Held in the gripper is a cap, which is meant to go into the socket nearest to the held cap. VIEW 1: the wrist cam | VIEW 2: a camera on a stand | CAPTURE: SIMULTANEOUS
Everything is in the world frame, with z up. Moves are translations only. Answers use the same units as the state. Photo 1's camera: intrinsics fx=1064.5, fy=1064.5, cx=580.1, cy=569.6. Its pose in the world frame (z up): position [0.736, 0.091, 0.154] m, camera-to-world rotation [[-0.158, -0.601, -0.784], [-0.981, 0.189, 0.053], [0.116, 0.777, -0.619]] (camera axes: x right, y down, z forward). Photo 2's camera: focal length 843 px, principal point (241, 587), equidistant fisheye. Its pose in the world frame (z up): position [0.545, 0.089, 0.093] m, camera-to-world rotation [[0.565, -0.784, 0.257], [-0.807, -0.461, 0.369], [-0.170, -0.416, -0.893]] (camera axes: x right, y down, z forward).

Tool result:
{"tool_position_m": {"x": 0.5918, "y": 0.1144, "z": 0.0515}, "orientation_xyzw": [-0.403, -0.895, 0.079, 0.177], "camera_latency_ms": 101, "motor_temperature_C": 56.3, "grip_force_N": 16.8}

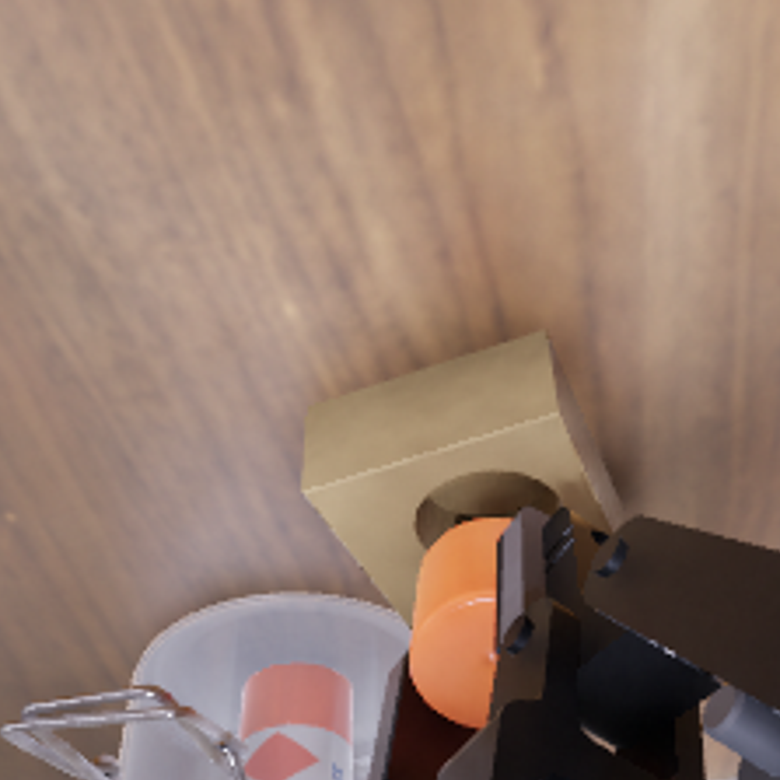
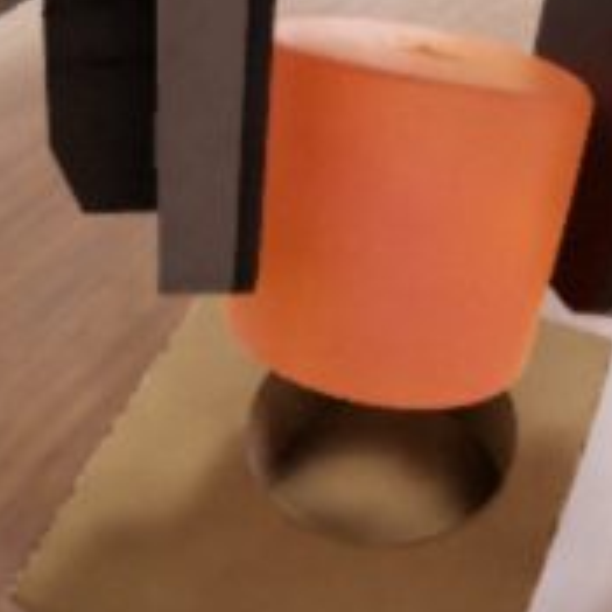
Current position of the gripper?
{"x": 0.5918, "y": 0.1144, "z": 0.0515}
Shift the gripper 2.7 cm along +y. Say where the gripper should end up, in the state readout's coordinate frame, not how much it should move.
{"x": 0.5918, "y": 0.1414, "z": 0.0515}
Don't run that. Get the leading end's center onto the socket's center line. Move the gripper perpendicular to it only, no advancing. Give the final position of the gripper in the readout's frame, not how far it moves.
{"x": 0.5915, "y": 0.1144, "z": 0.0515}
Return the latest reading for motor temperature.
56.3 C
